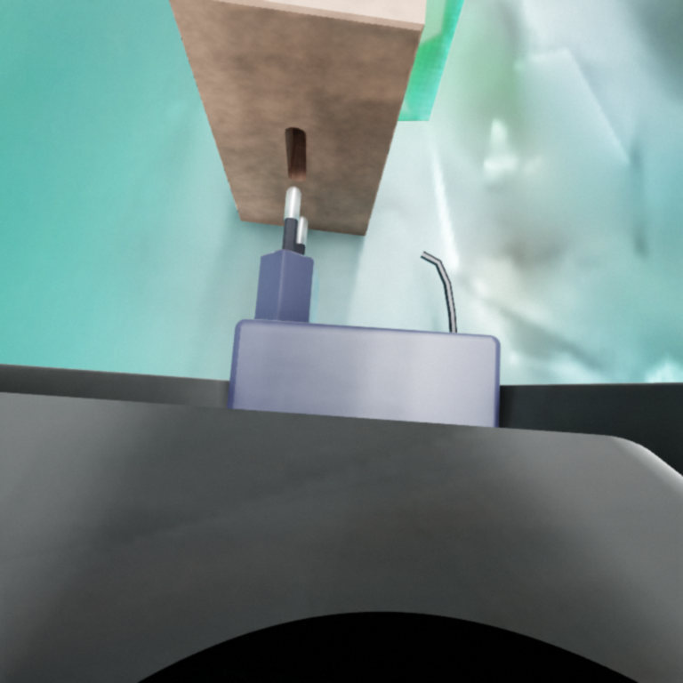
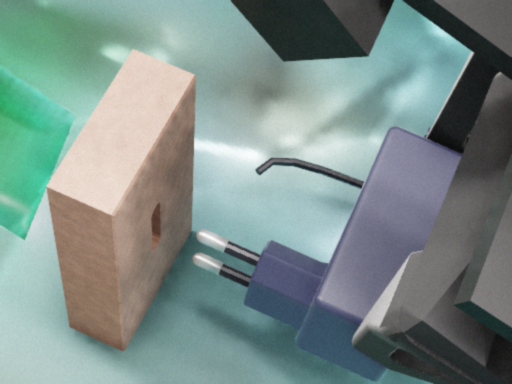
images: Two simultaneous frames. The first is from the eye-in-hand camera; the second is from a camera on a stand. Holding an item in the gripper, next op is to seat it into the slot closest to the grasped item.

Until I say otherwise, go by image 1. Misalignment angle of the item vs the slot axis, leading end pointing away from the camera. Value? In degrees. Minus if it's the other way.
-5
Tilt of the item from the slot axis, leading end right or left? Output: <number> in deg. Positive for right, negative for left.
-2
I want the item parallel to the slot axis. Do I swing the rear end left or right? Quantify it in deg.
left, 2 degrees
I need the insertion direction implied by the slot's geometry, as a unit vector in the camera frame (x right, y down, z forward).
[0.10, -0.97, 0.21]
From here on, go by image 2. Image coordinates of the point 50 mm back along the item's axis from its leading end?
(355, 316)
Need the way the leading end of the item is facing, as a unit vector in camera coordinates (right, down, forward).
[-0.91, -0.40, 0.07]
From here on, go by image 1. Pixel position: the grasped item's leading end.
(298, 203)
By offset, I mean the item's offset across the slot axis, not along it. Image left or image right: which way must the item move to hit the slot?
Image left
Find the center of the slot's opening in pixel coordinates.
(296, 157)
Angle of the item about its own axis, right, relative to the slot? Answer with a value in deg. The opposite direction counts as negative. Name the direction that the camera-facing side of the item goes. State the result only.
-5
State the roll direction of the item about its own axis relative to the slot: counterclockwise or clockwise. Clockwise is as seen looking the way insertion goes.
counterclockwise
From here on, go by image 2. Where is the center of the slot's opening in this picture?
(156, 227)
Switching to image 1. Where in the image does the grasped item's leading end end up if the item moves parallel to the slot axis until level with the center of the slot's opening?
(303, 166)
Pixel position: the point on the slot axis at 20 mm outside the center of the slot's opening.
(287, 222)
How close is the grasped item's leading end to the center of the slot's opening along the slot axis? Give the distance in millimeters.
11.5 mm
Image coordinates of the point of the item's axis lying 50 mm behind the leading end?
(282, 380)
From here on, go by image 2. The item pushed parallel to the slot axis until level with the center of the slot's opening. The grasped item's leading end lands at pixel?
(159, 229)
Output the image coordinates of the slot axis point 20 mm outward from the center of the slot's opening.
(219, 255)
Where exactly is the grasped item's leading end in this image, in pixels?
(195, 245)
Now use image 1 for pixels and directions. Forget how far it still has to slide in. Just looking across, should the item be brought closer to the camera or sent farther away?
closer
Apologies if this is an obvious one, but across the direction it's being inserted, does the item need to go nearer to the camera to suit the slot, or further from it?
nearer
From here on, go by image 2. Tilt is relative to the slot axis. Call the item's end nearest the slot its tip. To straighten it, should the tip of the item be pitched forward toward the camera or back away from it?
The tip should be pitched back away from the camera.
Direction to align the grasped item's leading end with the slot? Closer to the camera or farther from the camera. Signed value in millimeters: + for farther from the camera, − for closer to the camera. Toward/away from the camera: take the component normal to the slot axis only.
-4.6
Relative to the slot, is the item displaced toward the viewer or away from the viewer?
Away from the viewer
